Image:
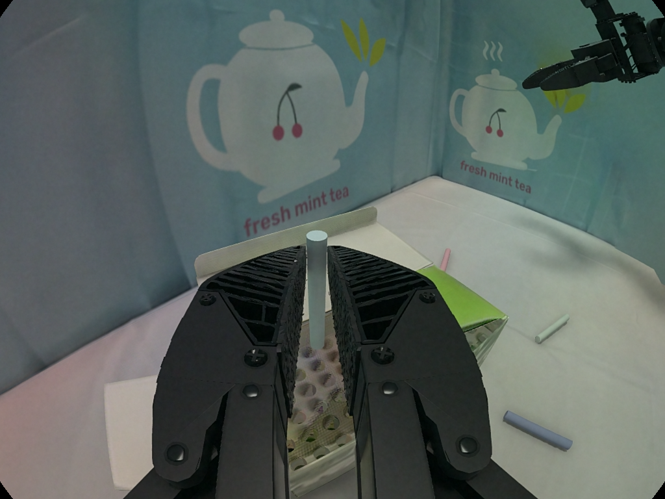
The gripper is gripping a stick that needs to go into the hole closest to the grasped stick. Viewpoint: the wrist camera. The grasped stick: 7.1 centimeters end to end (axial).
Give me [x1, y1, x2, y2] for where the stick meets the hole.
[280, 320, 380, 420]
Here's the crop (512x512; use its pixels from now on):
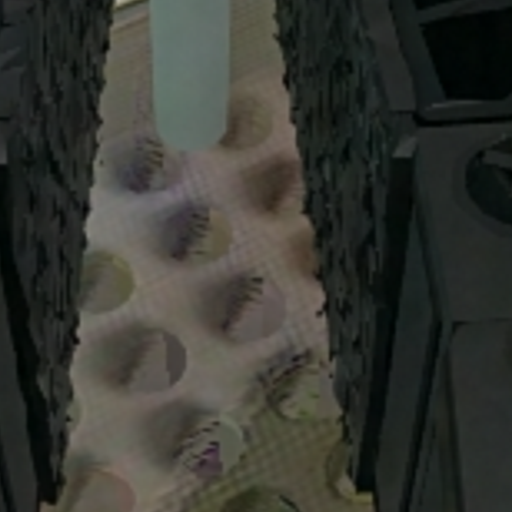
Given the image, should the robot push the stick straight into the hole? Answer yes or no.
Yes. It's lined up and straight, so push it straight in.
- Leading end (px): (191, 125)
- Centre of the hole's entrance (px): (197, 235)
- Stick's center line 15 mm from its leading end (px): (190, 37)
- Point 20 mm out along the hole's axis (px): (191, 137)
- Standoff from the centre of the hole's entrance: 22.4 mm
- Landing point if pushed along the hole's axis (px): (197, 236)
